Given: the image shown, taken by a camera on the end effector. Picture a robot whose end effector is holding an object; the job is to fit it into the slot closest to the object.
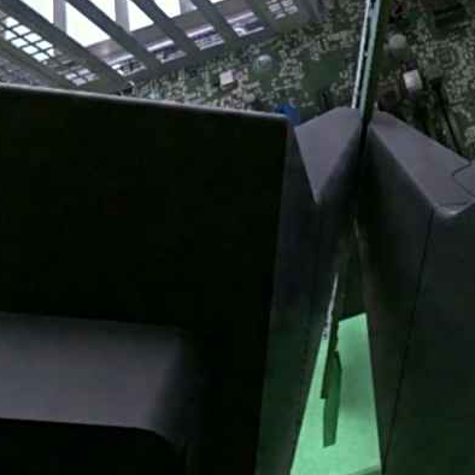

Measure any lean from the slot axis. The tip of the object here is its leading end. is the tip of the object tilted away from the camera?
yes

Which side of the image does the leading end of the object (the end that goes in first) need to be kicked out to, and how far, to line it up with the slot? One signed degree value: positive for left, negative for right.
-18.6°
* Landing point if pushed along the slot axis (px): [337, 364]
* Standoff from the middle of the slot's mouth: 7.1 mm
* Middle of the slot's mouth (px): [332, 392]
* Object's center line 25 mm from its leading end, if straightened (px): [295, 254]
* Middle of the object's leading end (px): [328, 341]

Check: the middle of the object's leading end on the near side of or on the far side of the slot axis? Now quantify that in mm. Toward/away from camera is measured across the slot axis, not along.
9.3 mm to the far side
